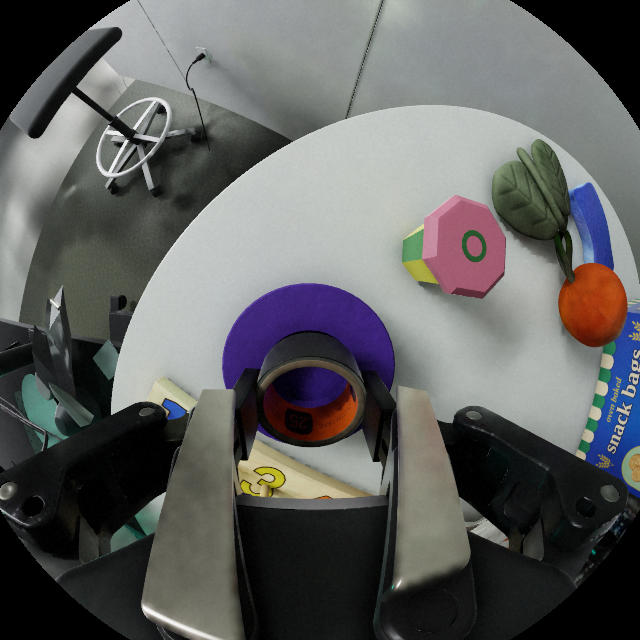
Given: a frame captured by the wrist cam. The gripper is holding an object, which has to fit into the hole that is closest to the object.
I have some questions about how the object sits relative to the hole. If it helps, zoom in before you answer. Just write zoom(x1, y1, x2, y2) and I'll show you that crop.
zoom(220, 310, 390, 480)
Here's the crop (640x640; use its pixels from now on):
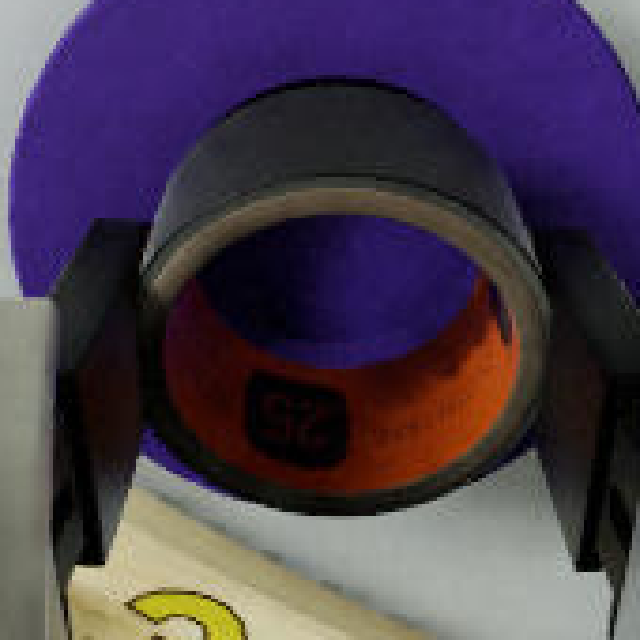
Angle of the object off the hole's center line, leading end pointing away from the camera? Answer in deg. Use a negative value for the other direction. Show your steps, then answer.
If it were straight, the object would be seen about 21° from end-on
It's seen about 29° from end-on
Its tail end leans 29 - 21 = 8° away from the camera, so its leading end points towards the camera
Answer: -8
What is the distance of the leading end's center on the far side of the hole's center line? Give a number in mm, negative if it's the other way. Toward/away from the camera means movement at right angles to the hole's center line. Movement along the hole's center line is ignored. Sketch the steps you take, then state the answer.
Leading end at [337, 250], hole at [335, 241]
Gap along the axis ≈ 9.9 mm
Pushed straight in, it lands at [335, 225]
Its miss has a component of 16.1 px towards the camera
Scale that way ≈ 6.76 px/mm
Offset = 16.1 / 6.76 = 2.4 mm
Answer: -2.4
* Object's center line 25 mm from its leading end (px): [337, 365]
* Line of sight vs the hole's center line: 20°
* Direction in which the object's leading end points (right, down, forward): [-0.04, -0.29, 0.96]
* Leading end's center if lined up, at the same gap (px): [336, 268]
